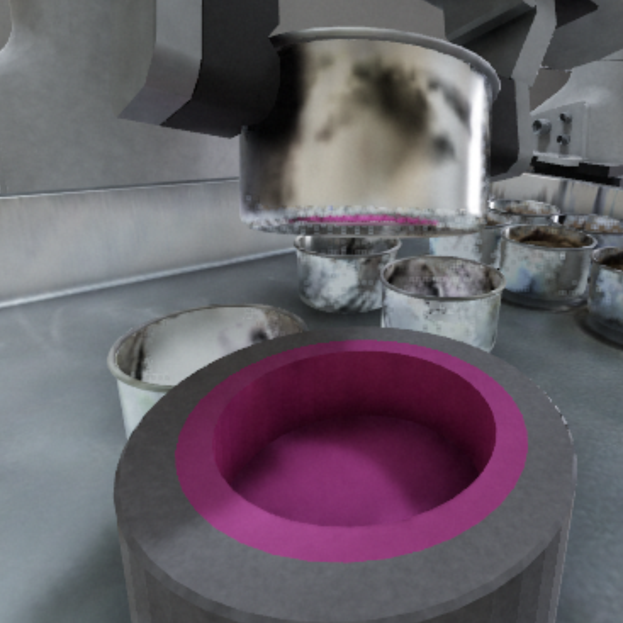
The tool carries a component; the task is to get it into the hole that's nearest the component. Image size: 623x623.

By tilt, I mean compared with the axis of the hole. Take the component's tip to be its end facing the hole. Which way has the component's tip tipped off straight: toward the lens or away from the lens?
Toward the lens, by 18.6°.
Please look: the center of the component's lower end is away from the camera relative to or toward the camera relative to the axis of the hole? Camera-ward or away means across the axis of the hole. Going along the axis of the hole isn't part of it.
Away
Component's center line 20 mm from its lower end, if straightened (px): [369, 104]
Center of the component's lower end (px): [366, 232]
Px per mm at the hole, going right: 6.5
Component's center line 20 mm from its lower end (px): [368, 111]
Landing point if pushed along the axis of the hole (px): [364, 375]
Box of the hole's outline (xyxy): [212, 351, 496, 526]
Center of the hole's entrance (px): [359, 416]
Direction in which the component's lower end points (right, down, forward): [-0.01, 1.00, -0.05]
